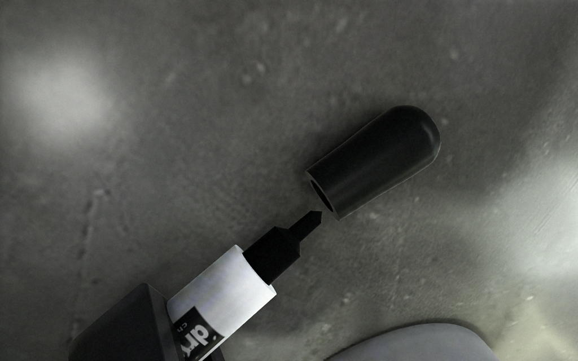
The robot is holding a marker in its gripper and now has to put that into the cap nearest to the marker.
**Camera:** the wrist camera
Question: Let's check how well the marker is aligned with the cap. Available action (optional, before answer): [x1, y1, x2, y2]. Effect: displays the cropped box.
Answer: [200, 130, 410, 340]
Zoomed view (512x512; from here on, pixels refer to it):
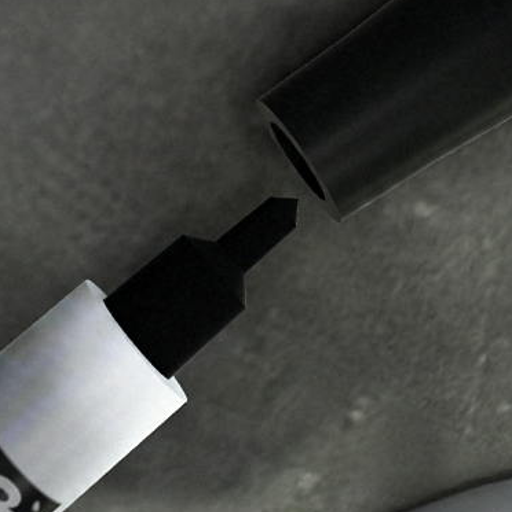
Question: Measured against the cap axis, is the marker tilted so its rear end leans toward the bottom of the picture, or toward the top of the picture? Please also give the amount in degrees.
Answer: Down, 7 deg
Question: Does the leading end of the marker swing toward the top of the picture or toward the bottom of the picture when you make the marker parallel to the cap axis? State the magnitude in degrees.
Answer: Down, 7 deg
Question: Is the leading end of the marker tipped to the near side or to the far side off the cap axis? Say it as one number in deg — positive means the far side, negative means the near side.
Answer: 2
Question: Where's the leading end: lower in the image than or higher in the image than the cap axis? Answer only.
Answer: Lower
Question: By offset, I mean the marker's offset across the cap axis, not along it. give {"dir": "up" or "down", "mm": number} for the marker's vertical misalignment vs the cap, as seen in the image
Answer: {"dir": "down", "mm": 3.4}
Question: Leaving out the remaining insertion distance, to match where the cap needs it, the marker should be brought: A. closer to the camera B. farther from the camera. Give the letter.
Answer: B
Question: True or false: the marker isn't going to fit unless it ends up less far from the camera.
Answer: False
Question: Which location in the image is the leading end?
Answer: (298, 198)
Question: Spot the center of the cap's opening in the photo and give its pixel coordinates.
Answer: (297, 160)
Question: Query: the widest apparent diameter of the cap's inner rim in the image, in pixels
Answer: 95 px
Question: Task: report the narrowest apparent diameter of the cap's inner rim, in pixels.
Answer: 12 px
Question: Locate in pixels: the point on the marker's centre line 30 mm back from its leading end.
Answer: (63, 401)
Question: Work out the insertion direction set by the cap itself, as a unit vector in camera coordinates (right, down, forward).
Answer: [0.83, -0.55, 0.08]
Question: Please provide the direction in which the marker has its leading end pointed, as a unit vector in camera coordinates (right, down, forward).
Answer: [0.76, -0.64, 0.12]
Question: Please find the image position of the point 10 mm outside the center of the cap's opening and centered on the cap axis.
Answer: (222, 211)
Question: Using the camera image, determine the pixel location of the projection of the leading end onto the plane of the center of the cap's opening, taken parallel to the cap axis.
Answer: (326, 179)
